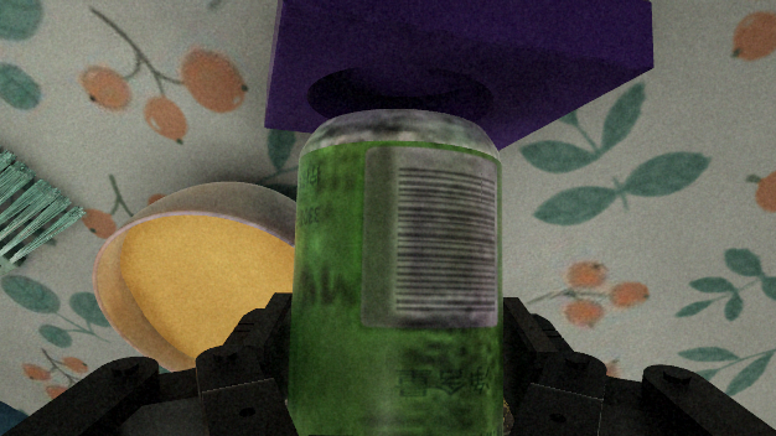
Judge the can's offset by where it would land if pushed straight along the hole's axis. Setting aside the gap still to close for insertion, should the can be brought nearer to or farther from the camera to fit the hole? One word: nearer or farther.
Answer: farther
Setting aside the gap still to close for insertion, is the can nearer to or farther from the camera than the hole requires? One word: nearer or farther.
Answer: nearer
